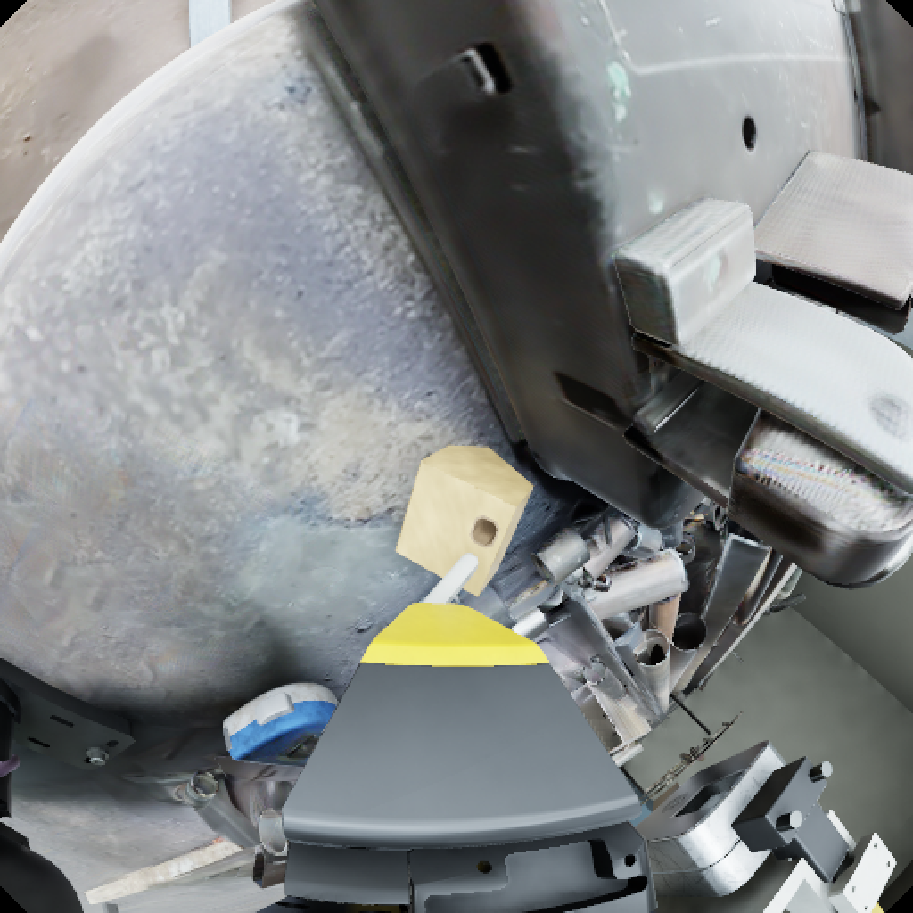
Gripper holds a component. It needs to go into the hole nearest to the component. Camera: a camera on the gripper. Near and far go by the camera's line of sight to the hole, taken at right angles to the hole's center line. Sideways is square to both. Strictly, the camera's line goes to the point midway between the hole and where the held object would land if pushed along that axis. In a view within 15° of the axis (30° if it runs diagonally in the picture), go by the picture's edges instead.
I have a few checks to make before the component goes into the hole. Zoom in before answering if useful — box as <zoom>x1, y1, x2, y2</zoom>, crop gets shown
<zoom>420, 460, 600, 640</zoom>
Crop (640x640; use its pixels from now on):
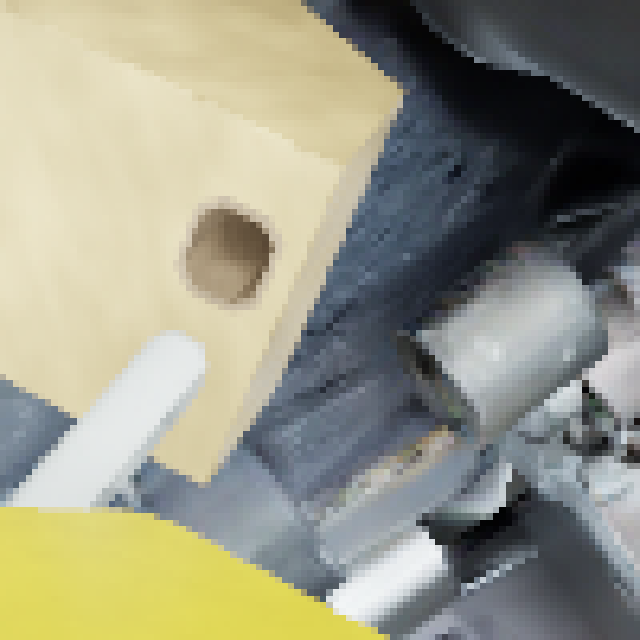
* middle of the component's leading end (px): x=185, y=353
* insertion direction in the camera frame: [0.41, -0.25, 0.88]
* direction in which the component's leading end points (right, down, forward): [0.53, -0.46, 0.71]
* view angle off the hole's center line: 32°
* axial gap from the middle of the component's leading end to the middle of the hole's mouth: 25.0 mm
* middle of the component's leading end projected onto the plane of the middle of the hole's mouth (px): x=279, y=242
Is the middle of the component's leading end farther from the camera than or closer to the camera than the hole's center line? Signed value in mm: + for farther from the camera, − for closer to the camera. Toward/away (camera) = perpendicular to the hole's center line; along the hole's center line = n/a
-5.2
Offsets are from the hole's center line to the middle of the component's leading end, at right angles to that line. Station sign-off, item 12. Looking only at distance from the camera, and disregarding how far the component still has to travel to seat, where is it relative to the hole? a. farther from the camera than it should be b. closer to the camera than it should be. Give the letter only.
b
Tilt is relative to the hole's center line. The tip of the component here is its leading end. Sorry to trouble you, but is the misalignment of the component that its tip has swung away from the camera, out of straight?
No
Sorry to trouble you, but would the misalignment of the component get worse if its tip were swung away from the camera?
No
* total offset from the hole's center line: 6.0 mm
